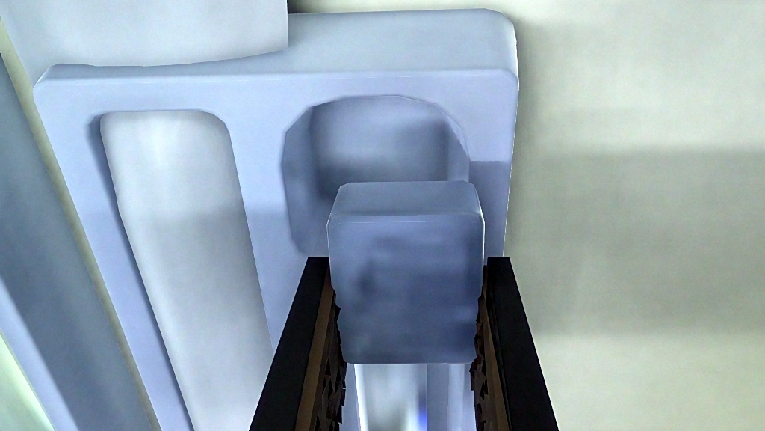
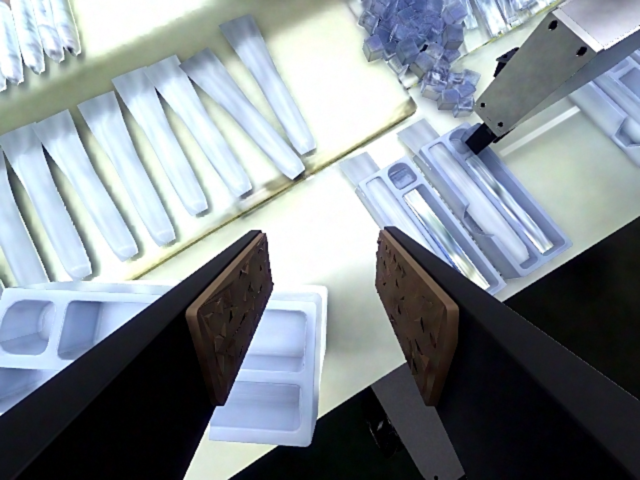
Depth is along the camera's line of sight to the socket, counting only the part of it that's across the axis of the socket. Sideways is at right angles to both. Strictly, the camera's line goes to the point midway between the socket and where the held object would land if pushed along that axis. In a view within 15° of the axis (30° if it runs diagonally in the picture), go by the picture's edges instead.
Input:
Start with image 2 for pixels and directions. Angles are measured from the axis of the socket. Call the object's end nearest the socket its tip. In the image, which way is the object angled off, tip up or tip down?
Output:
Tip down

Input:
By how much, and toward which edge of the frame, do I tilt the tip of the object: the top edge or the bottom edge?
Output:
11.3° toward the top edge

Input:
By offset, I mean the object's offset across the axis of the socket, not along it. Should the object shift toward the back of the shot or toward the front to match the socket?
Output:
Toward the front

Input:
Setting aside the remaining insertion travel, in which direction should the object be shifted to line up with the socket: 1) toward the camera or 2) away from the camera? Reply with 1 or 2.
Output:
1

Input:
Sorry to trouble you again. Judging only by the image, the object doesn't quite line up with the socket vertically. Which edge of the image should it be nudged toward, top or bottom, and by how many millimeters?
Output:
Top, 11.0 mm
